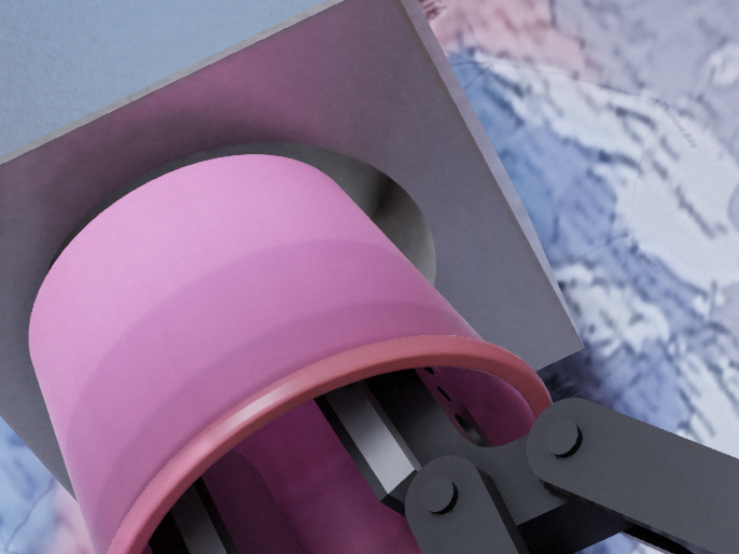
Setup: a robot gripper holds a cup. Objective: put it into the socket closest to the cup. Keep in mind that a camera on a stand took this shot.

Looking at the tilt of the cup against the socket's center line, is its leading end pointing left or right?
Left

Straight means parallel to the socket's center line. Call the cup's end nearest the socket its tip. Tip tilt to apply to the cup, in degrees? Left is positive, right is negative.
-13°

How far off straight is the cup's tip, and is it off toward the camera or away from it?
5°, toward the camera

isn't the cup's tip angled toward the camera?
yes

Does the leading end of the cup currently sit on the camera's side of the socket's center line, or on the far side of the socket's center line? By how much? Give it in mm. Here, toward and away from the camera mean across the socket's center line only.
11.2 mm to the camera's side

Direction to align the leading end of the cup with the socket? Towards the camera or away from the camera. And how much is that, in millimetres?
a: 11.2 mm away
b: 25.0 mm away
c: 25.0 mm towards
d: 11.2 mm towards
a
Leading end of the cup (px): [197, 290]
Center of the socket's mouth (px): [242, 298]
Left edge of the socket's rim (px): [43, 349]
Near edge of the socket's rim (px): [205, 150]
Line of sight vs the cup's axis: 50 degrees
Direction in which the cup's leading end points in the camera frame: [-0.49, -0.63, 0.60]
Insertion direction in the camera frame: [-0.28, -0.64, 0.71]
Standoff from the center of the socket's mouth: 7.2 mm
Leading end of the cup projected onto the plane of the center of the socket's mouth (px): [190, 260]
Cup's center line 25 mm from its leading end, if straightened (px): [225, 403]
